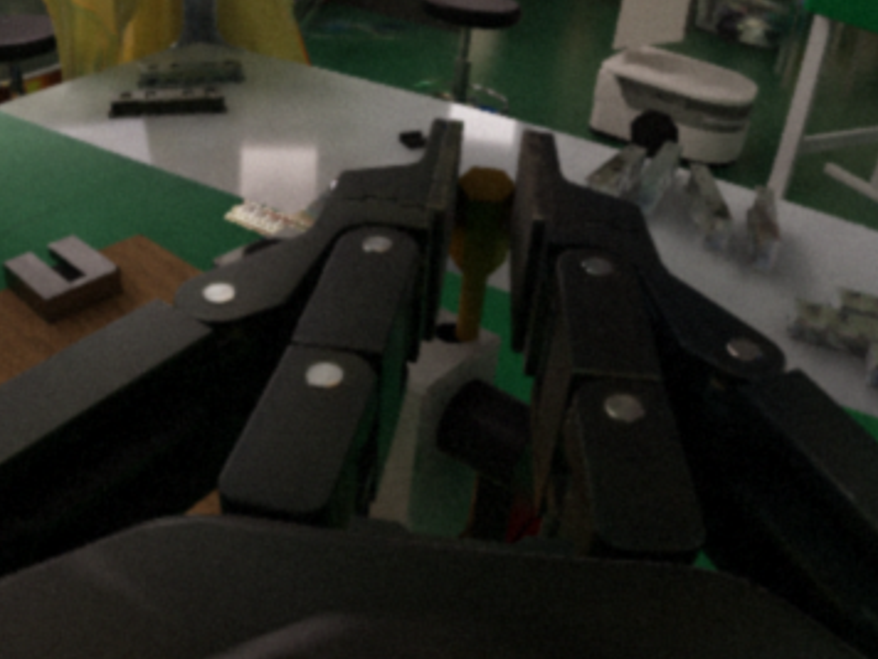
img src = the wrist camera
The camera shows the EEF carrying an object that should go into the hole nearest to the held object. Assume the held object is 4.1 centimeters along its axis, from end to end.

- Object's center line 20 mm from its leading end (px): (476, 268)
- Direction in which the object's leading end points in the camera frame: [-0.05, 0.75, 0.66]
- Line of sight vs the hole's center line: 56 degrees
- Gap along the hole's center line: 0.9 mm
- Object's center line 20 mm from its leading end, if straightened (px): (479, 254)
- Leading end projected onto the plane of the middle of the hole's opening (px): (466, 339)

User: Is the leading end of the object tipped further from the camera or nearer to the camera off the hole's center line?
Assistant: Further

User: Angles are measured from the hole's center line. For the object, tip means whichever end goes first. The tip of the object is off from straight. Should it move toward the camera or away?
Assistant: toward

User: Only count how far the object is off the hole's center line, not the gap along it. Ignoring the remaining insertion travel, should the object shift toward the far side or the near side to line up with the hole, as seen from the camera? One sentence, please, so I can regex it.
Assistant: It should shift toward the far side.

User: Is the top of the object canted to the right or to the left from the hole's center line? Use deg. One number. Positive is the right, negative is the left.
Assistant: -1

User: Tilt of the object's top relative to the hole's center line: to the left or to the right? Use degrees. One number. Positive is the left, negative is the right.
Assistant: 1
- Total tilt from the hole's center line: 14 degrees
